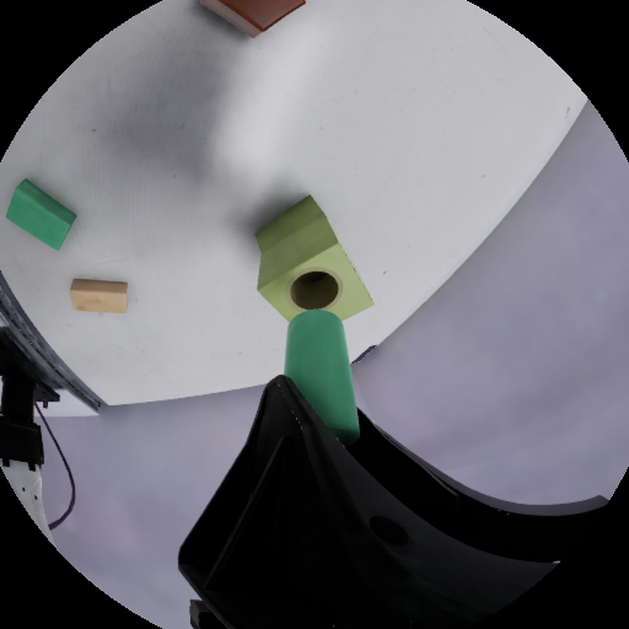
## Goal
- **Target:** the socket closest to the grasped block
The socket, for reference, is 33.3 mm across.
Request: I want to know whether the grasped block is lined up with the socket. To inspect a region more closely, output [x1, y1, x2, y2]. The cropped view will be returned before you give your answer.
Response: [180, 160, 470, 450]
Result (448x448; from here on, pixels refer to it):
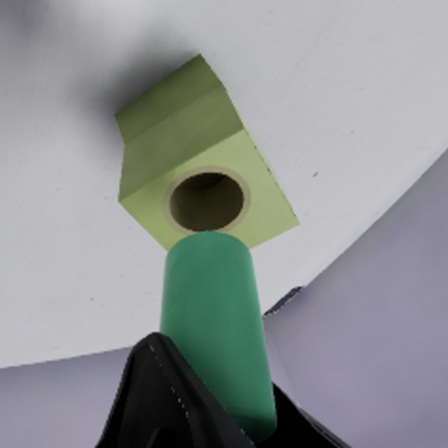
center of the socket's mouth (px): (206, 204)
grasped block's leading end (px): (208, 262)
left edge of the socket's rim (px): (169, 211)
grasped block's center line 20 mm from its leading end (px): (210, 307)
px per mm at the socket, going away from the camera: 1.8
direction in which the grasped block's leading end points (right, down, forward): [-0.02, -0.64, 0.77]
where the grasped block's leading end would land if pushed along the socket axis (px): (196, 194)
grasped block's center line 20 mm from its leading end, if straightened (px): (216, 308)
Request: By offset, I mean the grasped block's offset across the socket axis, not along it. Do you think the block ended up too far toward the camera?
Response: Yes
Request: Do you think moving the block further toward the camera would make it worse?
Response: Yes
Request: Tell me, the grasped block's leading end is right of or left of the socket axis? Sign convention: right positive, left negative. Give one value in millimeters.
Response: -4
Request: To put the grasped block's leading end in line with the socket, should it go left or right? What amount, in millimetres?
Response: right, 4 mm
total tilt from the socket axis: 6 deg
